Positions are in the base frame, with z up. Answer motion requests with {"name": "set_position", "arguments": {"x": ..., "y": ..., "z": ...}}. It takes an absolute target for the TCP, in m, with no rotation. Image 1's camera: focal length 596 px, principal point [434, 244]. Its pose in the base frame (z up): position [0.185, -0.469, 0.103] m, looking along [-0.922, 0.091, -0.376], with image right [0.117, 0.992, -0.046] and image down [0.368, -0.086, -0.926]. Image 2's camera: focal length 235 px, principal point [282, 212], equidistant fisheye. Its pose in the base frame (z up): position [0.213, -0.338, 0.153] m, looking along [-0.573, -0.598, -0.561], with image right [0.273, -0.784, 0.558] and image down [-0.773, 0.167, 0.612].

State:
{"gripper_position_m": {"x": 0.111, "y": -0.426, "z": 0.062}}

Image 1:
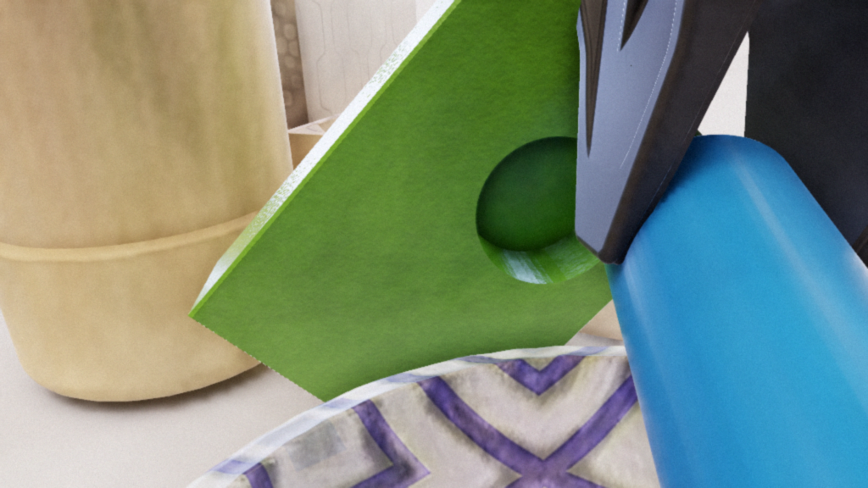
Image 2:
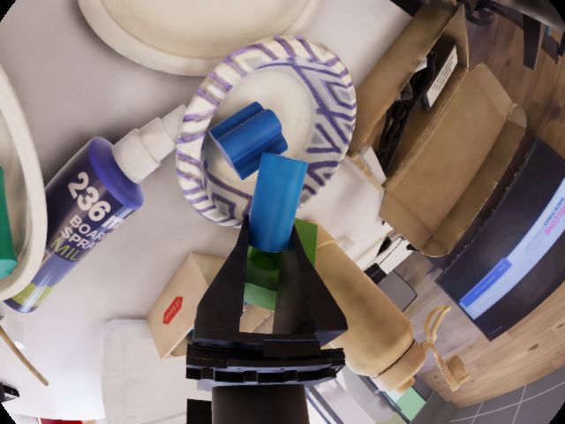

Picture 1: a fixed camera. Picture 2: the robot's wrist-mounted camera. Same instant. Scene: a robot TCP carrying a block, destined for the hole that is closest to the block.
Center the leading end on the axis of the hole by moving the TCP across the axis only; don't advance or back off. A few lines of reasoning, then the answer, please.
Now at {"x": 0.111, "y": -0.426, "z": 0.062}
Move by {"x": 0.000, "y": -0.013, "z": -0.008}
x: 0.111 + 0.000 = 0.111
y: -0.426 - 0.013 = -0.439
z: 0.062 - 0.008 = 0.054
Answer: {"name": "set_position", "arguments": {"x": 0.111, "y": -0.439, "z": 0.054}}

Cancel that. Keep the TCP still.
{"name": "set_position", "arguments": {"x": 0.111, "y": -0.426, "z": 0.062}}
